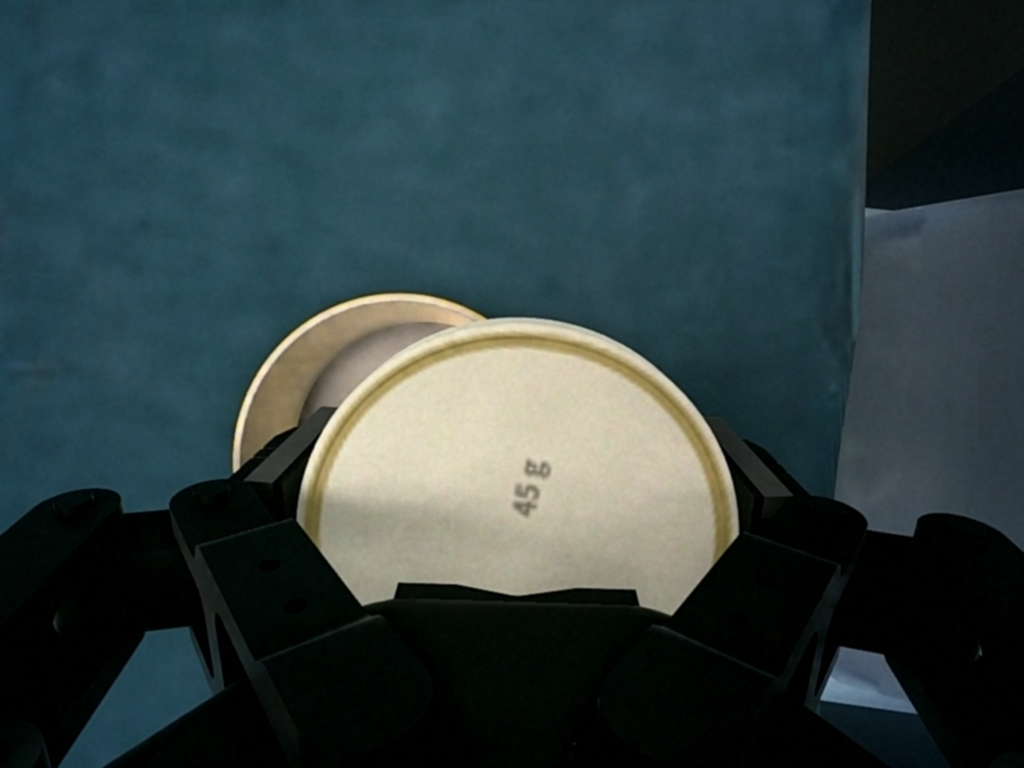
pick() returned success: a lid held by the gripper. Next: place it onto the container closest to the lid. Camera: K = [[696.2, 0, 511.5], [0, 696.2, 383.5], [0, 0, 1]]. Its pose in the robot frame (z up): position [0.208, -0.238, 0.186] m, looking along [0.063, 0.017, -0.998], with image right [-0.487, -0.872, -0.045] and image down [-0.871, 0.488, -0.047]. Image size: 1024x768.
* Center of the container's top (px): (395, 458)
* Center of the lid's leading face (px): (516, 523)
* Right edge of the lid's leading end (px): (724, 522)
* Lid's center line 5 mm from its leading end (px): (516, 535)
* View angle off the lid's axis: 23°
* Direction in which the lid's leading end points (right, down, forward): [0.01, -0.20, 0.98]
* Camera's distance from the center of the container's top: 15.2 cm

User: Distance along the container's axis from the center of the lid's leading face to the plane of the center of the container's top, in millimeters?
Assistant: Hard to tell when looking along the axis: probably 17 to 34 mm. A look from the side would settle it.
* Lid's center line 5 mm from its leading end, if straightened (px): (515, 528)
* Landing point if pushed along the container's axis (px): (520, 508)

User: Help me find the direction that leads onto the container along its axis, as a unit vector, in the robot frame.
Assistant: [0.00, 0.00, -1.00]

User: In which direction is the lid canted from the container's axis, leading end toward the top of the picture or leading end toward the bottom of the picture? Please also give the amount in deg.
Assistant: 14° up

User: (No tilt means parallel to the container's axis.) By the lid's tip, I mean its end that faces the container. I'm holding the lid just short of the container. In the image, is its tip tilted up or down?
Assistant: Up

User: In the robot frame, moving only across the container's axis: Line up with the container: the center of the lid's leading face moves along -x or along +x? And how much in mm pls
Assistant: 22.2 mm +x

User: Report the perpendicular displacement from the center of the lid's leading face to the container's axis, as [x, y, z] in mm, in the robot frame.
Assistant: [22.2, 18.3, 0.0]

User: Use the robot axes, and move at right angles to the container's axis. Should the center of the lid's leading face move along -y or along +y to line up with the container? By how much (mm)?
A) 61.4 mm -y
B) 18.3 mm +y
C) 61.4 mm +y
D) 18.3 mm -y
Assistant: B

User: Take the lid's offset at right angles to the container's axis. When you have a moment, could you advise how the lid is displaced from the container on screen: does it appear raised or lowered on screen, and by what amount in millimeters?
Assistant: Lowered, 10.5 mm

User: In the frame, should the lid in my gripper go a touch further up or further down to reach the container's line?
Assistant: up
